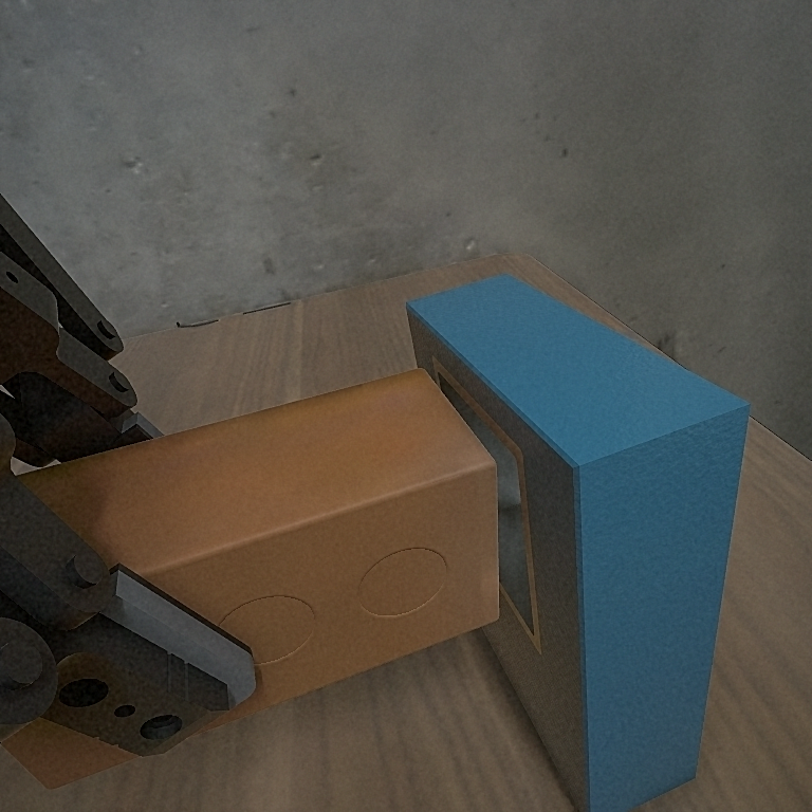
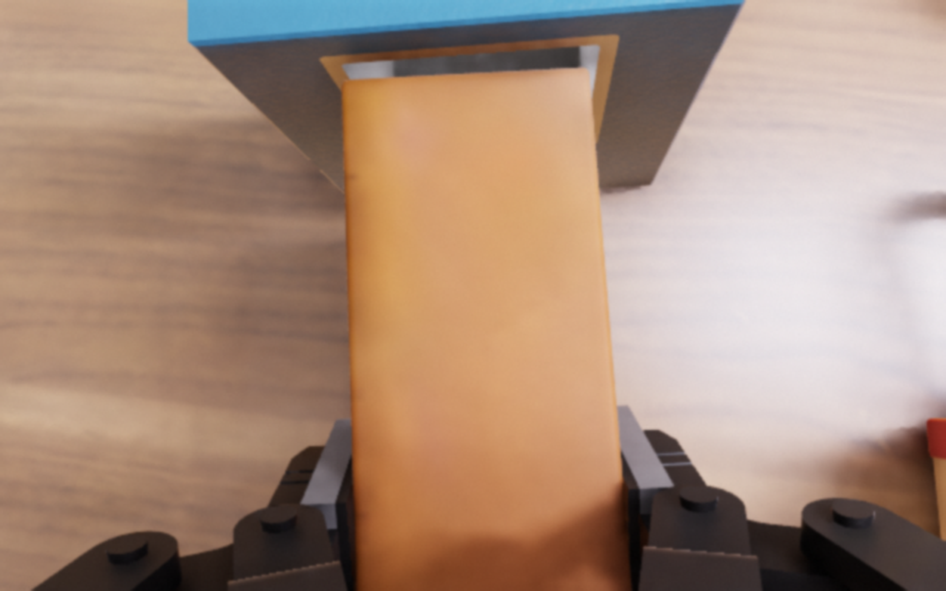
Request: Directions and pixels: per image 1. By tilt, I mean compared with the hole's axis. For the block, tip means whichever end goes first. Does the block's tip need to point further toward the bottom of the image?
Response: No
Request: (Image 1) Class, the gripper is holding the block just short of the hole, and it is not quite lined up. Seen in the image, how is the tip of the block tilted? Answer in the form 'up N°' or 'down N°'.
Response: down 2°
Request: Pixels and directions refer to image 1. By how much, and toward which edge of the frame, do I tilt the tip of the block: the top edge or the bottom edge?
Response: 2° toward the top edge
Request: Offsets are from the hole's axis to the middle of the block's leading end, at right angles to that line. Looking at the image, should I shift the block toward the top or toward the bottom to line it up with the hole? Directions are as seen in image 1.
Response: Shift it toward the bottom of the image.
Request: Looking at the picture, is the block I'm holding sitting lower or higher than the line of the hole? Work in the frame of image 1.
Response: higher
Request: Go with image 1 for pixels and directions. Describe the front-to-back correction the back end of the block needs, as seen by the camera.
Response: Leaning away from the camera
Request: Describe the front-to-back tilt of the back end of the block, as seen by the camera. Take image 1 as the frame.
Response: Leaning toward the camera
